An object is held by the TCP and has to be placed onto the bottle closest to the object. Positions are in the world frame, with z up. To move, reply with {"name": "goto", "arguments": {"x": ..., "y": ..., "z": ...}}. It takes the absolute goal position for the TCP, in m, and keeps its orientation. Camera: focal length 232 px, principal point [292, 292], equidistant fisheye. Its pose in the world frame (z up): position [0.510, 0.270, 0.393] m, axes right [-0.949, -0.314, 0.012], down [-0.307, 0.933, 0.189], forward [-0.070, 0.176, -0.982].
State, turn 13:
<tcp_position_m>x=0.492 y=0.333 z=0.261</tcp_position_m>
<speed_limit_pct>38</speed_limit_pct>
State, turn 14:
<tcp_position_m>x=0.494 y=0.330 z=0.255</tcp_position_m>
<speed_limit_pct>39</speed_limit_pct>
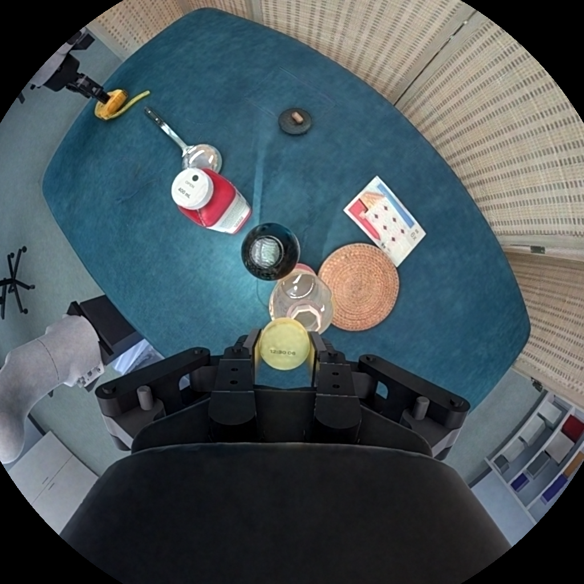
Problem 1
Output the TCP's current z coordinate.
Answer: 0.255 m

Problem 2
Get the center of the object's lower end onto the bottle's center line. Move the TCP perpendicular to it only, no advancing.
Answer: {"name": "goto", "arguments": {"x": 0.478, "y": 0.326, "z": 0.255}}

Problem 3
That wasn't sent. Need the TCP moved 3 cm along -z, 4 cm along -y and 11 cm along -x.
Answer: {"name": "goto", "arguments": {"x": 0.384, "y": 0.290, "z": 0.225}}
